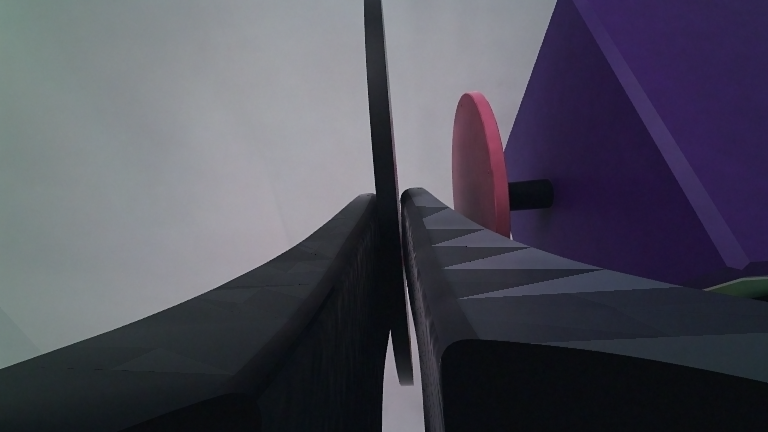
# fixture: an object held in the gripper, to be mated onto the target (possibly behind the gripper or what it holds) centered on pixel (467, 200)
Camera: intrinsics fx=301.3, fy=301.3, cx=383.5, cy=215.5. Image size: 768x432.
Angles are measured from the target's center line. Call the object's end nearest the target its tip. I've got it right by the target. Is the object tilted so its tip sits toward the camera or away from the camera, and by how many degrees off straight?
Tip away from the camera, 2°

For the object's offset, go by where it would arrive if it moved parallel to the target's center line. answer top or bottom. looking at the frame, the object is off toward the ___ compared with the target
top
